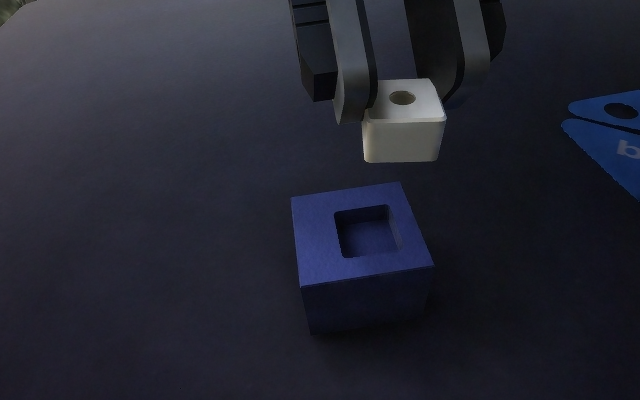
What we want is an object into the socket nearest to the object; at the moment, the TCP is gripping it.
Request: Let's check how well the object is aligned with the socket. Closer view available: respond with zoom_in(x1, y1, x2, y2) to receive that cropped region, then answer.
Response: zoom_in(260, 60, 550, 350)
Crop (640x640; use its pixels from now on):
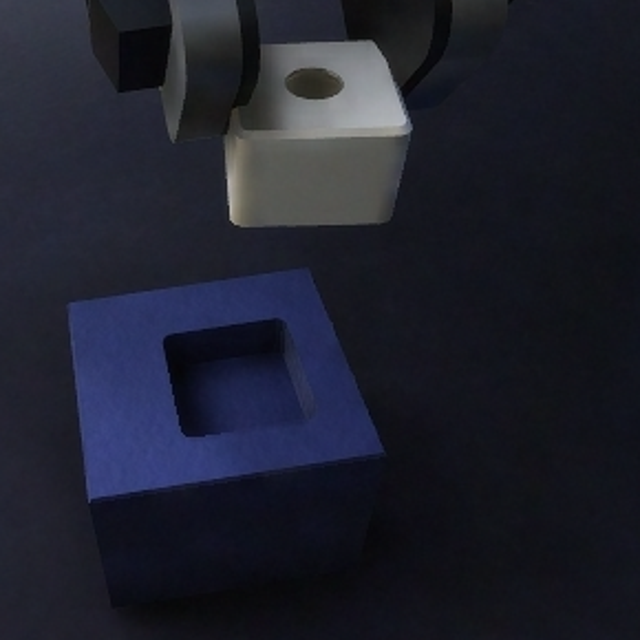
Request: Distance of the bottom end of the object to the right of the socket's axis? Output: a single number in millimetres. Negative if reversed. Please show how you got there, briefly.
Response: Lower end at [302, 178], socket at [236, 374]
Gap along the axis ≈ 27.4 mm
Pushed straight in, it lands at [286, 342]
Its miss has a component of 48.1 px to the right
Scale that way ≈ 7.63 px/mm
Offset = 48.1 / 7.63 = 6.3 mm
Final answer: 6.3
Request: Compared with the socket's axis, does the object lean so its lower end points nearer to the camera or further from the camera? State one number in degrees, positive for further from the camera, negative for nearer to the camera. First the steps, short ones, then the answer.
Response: If it were straight, the object would be seen about 53° from end-on
It's seen about 52° from end-on
Its rear end leans 53 - 52 = 1° nearer to the camera, so its lower end points further from the camera
Final answer: 1
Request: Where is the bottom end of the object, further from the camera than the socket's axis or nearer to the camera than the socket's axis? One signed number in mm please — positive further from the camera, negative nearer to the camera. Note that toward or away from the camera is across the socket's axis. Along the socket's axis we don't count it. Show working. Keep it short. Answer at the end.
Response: Lower end at [302, 178], socket at [236, 374]
Gap along the axis ≈ 27.4 mm
Pushed straight in, it lands at [286, 342]
Its miss has a component of 35.9 px further from the camera
Scale that way ≈ 5.77 px/mm
Offset = 35.9 / 5.77 = 6.2 mm
Final answer: 6.2
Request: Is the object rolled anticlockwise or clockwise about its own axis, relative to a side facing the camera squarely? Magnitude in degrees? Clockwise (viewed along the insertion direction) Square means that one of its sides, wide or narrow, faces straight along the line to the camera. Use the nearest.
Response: 11° anticlockwise
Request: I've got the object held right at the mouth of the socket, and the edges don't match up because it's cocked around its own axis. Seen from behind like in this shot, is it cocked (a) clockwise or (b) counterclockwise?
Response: a
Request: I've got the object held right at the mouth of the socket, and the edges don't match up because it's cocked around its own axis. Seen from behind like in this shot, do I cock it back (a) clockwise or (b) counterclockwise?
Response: b
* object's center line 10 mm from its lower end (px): [311, 100]
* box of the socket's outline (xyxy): [160, 316, 321, 439]
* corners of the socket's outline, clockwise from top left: [160, 335], [284, 316], [321, 417], [182, 439]
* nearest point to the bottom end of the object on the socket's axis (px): [241, 212]
